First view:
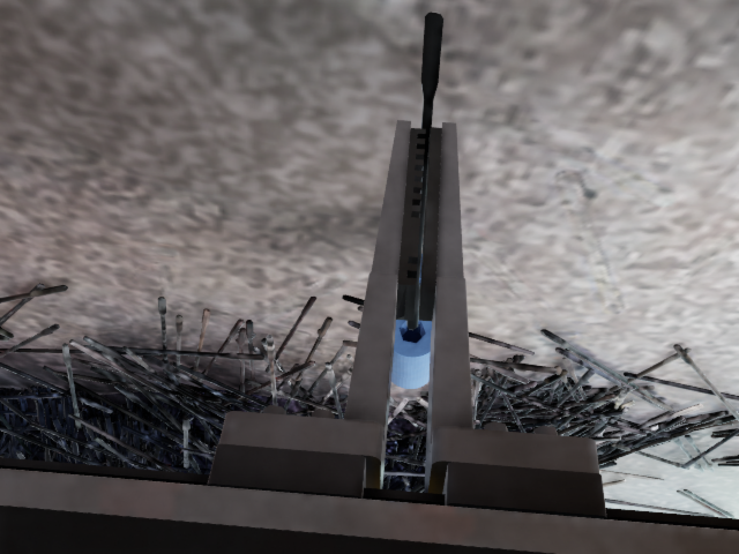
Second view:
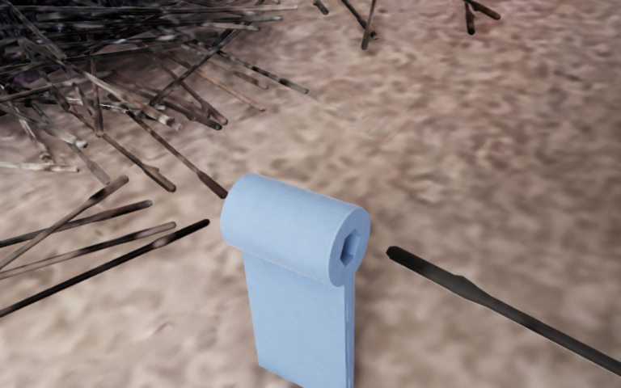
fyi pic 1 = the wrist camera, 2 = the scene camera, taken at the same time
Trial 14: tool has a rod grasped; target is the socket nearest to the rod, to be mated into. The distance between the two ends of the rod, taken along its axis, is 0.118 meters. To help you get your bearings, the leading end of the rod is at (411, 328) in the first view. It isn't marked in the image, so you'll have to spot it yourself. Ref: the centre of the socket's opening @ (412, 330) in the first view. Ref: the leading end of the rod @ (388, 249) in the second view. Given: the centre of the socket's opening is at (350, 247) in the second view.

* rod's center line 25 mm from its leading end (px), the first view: (415, 281)
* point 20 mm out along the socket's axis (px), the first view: (414, 306)
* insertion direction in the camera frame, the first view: [0.02, 0.47, 0.88]
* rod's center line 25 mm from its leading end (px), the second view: (488, 301)
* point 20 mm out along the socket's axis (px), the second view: (426, 274)
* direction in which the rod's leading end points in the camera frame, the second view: [-0.84, -0.43, 0.33]
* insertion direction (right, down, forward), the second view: [-0.84, -0.27, 0.48]
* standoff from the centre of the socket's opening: 10.3 mm
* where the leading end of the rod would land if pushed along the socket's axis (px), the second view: (349, 236)
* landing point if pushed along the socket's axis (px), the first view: (411, 340)

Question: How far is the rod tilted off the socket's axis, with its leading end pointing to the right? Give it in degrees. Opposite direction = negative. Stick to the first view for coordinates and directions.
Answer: 0

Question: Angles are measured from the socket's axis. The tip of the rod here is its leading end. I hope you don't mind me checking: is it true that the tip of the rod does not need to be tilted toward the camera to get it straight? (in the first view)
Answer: Yes

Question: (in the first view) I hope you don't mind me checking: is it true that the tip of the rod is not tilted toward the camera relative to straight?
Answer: No

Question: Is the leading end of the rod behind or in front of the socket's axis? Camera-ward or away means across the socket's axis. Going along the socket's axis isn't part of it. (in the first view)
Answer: in front

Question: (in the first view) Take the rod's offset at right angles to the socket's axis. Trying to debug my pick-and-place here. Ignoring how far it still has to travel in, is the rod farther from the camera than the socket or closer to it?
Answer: Closer

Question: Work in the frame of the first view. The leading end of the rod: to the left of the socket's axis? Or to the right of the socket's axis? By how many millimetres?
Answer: 0.2 mm left

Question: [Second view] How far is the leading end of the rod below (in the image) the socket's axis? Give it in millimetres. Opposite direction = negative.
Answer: -2.5

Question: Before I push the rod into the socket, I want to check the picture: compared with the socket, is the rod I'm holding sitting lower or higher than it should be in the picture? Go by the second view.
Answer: higher
